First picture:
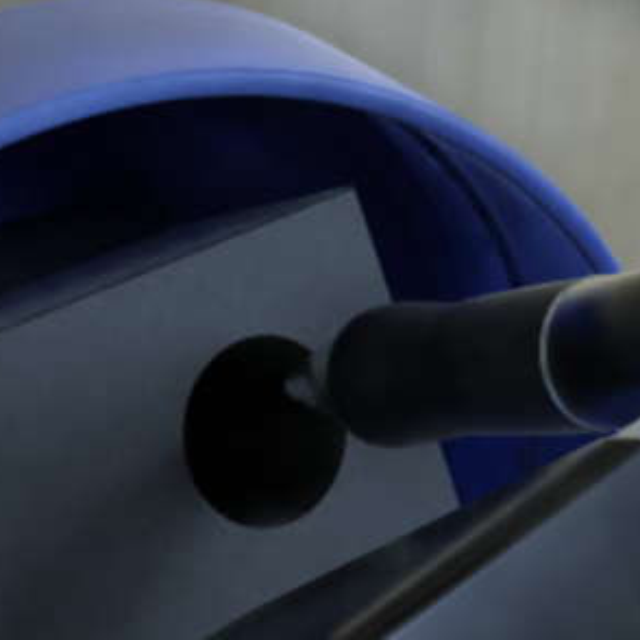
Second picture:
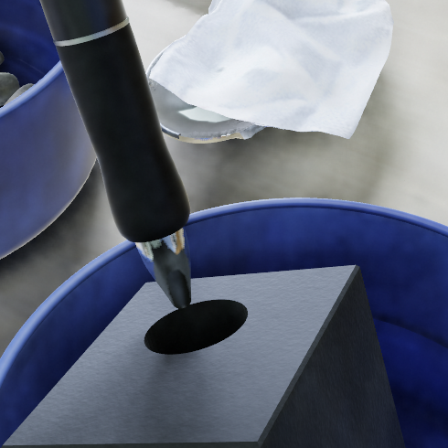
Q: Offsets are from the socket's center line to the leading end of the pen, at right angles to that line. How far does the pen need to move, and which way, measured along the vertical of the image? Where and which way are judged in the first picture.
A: 3.7 mm toward the bottom
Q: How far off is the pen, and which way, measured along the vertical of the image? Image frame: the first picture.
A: 3.7 mm toward the top
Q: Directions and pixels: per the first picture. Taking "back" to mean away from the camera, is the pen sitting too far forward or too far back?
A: too far back
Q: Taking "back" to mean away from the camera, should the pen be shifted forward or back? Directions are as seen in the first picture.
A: forward
